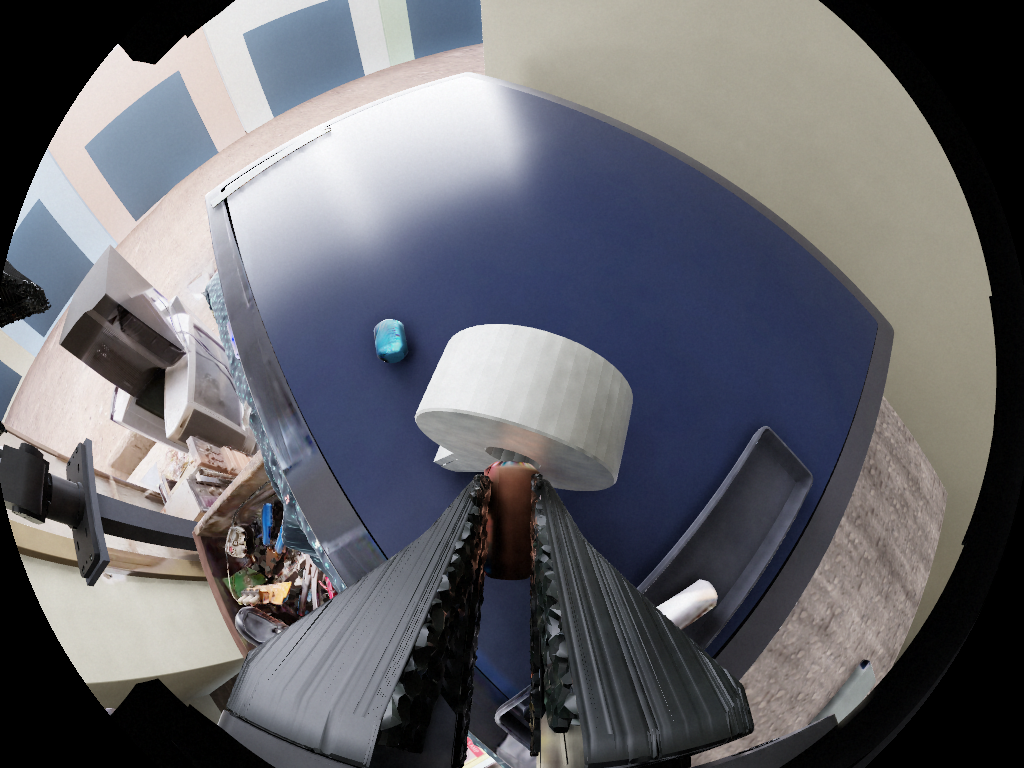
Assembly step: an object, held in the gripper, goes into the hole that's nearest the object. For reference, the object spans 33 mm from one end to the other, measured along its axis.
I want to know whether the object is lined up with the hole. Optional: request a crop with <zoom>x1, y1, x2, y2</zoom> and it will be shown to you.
<zoom>390, 430, 620, 660</zoom>
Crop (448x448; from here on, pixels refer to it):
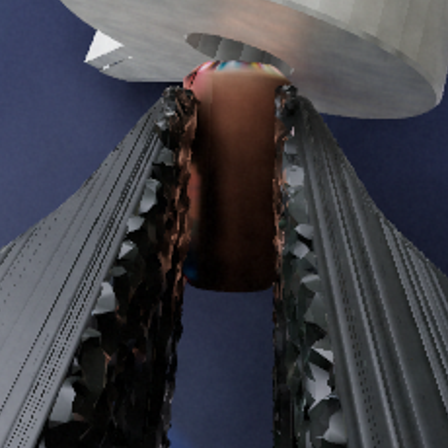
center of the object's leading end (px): (238, 66)
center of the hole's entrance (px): (238, 55)
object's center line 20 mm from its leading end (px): (232, 200)
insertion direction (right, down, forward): [0.30, -0.86, 0.41]
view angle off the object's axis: 81 degrees
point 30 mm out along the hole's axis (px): (174, 243)
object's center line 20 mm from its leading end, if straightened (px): (195, 193)
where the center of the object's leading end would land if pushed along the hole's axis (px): (242, 54)
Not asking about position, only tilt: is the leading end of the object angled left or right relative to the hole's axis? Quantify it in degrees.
15 degrees left
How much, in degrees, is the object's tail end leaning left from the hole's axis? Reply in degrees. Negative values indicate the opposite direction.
-15
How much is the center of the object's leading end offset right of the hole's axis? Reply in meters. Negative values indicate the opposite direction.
+0.001
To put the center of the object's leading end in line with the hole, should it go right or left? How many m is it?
0.001 m left
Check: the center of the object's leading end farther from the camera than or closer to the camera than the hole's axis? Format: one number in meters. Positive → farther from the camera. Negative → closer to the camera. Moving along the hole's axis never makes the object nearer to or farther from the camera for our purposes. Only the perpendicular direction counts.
-0.002
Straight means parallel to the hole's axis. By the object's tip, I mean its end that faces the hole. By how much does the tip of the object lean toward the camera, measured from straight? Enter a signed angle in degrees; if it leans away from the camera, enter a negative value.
3°
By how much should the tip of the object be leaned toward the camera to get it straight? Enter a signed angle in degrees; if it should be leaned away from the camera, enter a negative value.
-3°
